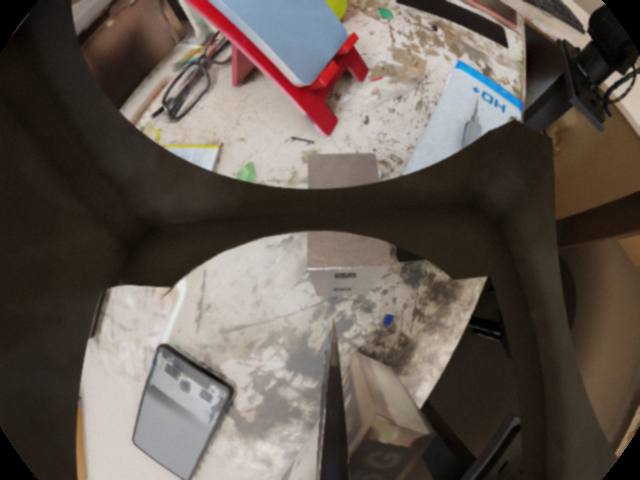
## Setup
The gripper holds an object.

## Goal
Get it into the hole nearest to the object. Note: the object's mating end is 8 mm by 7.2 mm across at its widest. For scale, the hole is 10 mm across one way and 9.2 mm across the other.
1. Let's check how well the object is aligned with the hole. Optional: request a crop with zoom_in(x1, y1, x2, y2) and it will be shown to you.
zoom_in(240, 240, 400, 400)
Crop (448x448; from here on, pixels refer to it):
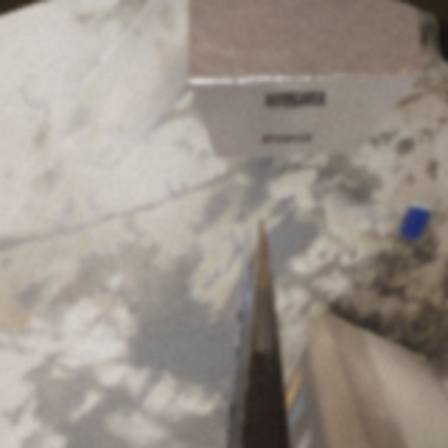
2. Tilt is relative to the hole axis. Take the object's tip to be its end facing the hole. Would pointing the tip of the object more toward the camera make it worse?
No
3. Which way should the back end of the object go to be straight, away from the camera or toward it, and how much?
Away from the camera, 8 degrees.
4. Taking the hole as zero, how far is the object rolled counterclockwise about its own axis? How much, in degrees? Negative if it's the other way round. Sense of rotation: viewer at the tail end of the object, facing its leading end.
-16
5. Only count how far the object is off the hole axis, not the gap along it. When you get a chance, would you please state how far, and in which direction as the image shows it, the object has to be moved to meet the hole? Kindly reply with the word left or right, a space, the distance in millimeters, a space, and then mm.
right 7 mm
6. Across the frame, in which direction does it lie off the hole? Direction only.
left
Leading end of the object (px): (254, 224)
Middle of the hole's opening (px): (296, 100)
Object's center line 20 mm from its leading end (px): (256, 367)
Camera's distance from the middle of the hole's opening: 10.4 cm
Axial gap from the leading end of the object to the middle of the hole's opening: 18 mm
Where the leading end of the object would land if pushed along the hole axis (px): (250, 101)
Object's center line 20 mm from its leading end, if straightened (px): (257, 366)
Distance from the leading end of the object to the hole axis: 7 mm
